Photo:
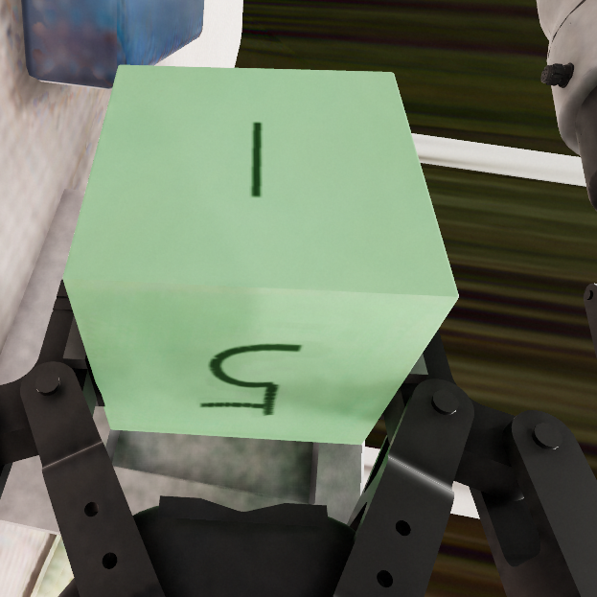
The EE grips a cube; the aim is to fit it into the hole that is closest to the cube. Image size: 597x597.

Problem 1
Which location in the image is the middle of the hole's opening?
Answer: (222, 381)
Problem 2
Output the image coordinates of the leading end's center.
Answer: (236, 331)
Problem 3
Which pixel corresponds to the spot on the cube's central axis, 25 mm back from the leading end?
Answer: (241, 282)
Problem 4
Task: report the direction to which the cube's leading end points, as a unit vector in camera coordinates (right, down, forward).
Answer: [0.01, 0.61, 0.79]
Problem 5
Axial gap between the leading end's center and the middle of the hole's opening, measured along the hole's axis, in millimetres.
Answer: 30.1 mm
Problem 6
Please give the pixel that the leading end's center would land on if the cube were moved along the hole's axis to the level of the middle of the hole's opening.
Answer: (234, 366)
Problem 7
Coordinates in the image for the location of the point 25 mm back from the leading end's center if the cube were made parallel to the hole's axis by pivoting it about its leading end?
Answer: (238, 292)
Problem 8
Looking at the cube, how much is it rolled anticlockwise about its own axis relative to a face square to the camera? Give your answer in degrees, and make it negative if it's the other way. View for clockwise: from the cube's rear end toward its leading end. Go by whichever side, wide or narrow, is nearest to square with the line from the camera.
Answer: 5
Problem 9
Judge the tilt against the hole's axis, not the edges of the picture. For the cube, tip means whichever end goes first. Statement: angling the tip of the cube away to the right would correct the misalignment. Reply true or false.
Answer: true
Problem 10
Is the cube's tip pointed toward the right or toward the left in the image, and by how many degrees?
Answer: Toward the left, 2°
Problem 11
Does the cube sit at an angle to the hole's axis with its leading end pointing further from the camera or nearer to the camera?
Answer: nearer
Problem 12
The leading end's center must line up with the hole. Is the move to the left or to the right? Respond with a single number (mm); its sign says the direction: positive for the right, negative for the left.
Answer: -4.2
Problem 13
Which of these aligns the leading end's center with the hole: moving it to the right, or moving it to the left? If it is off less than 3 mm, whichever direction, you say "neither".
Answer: left
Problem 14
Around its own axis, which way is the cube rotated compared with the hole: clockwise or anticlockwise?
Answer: anticlockwise
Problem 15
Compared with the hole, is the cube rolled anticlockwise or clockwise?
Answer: anticlockwise
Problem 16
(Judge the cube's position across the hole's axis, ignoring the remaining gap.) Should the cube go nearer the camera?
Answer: Yes
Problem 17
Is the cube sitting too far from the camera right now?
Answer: Yes
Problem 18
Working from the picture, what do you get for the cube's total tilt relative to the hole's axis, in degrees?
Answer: 8°
